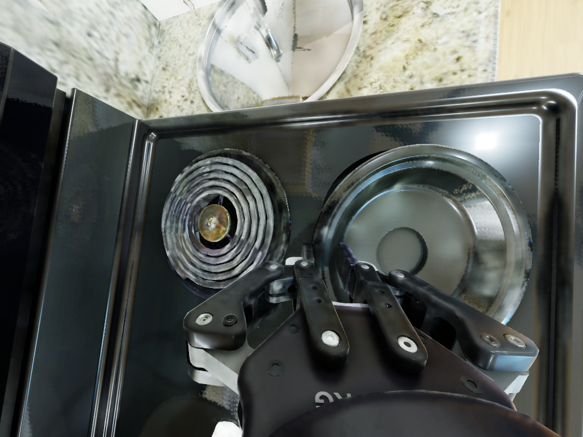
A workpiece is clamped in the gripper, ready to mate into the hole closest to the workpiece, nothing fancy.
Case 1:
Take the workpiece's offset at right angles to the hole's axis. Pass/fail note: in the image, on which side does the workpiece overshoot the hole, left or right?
Left

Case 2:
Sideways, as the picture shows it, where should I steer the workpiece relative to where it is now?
Further right

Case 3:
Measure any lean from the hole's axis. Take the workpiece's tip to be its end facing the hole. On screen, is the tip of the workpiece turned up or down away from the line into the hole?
up

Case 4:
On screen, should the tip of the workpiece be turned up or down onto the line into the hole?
down

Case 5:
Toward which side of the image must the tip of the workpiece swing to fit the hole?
Right

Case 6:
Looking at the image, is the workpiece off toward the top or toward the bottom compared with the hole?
It's off toward the bottom of the image.
